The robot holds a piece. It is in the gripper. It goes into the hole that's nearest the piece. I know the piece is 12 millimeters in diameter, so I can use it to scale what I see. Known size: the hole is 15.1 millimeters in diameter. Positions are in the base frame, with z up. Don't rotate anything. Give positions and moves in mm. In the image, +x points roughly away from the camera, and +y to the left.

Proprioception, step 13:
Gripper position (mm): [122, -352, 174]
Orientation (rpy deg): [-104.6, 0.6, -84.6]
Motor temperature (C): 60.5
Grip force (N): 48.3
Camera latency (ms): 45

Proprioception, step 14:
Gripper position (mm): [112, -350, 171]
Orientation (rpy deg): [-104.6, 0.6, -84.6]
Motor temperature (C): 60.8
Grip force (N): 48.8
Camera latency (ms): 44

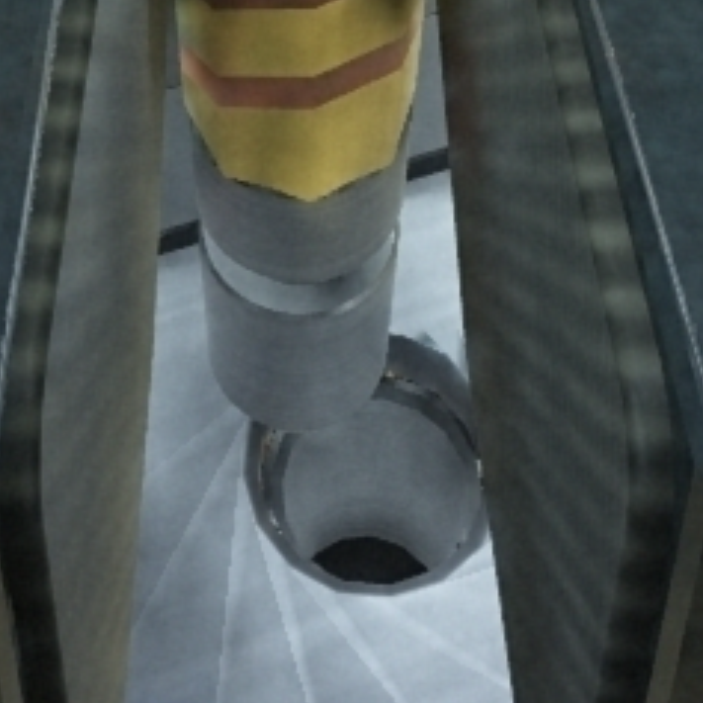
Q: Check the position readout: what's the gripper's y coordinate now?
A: -350 mm

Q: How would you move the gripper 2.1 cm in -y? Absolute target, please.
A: [112, -371, 171]

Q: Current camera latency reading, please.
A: 44 ms

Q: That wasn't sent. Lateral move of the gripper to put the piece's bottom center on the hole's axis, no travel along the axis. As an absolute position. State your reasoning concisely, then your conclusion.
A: Now at [112, -350, 171]
Move by [-6, -5, 0]
x: 112 - 6 = 106
y: -350 - 5 = -355
z: 171 + 0 = 171
Answer: [106, -355, 171]
